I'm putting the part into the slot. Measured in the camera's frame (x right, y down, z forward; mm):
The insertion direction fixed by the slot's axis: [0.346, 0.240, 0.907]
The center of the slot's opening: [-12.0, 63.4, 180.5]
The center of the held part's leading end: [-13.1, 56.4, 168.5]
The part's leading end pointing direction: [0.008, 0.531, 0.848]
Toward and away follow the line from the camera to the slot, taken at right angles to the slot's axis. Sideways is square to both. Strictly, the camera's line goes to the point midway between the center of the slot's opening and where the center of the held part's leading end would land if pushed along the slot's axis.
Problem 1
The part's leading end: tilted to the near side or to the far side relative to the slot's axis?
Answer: Far side
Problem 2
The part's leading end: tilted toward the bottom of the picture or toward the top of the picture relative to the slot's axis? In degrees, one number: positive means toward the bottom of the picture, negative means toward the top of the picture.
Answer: 14
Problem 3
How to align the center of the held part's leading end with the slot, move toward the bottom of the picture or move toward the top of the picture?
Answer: Down
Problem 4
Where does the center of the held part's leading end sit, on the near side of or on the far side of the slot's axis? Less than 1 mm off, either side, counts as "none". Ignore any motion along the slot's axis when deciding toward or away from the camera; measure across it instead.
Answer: Near side
